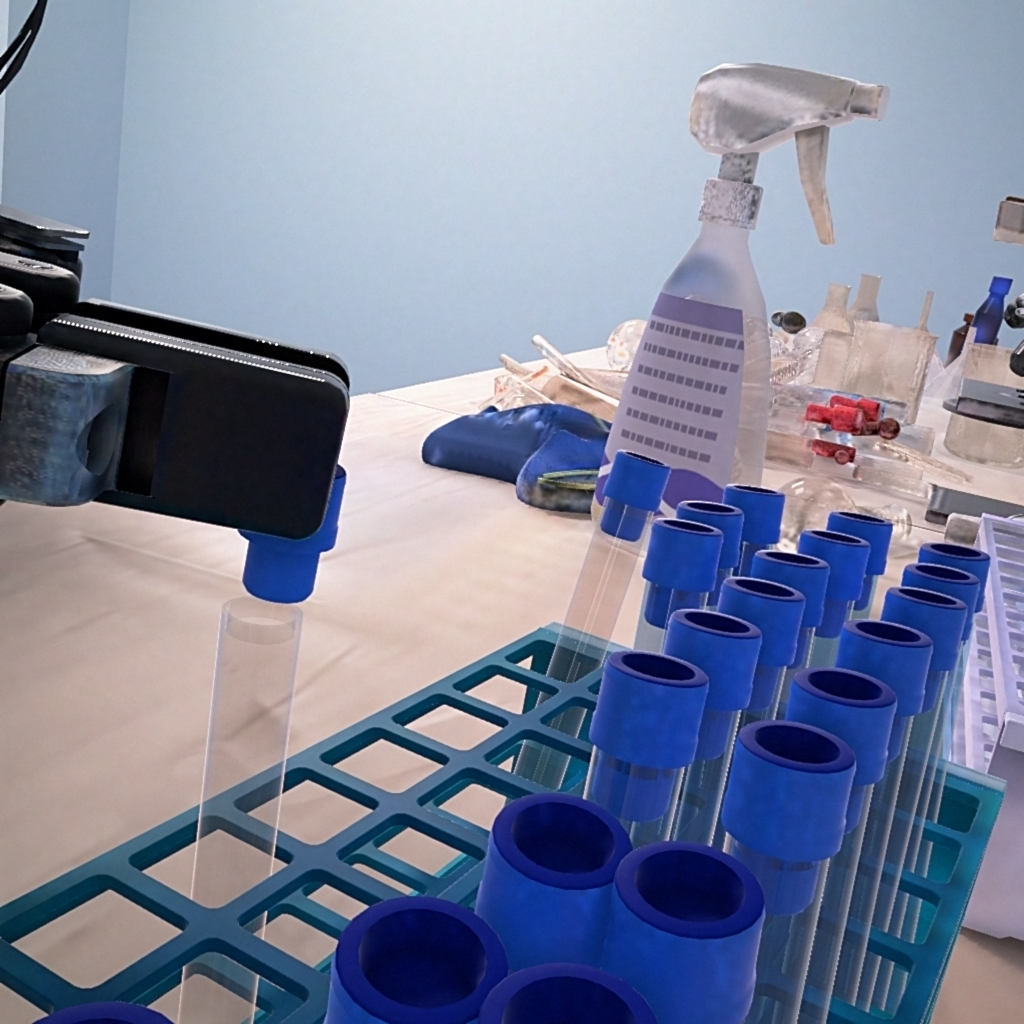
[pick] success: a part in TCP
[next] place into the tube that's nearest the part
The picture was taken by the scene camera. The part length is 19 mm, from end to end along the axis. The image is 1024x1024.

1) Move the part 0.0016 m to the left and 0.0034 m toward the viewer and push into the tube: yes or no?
No. That move goes the wrong way. Tilt the part's top 4 deg to the left, pivoting on its lower end. Shift the part 0.0016 m to the left and 0.0034 m away from the viewer. Then guide it straight in.
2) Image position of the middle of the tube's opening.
(262, 611)
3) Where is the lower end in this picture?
(276, 591)
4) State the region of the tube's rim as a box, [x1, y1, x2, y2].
[227, 598, 297, 625]
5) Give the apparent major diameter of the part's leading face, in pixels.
72
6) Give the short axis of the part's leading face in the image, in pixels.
25
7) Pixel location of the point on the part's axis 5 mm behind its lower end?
(282, 558)
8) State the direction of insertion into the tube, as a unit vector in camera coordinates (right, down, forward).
[-0.16, 0.95, 0.27]
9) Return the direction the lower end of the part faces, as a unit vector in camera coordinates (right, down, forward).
[-0.22, 0.94, 0.26]
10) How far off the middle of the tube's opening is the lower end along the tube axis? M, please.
0.0046 m
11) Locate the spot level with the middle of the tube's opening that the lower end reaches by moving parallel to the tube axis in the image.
(273, 621)
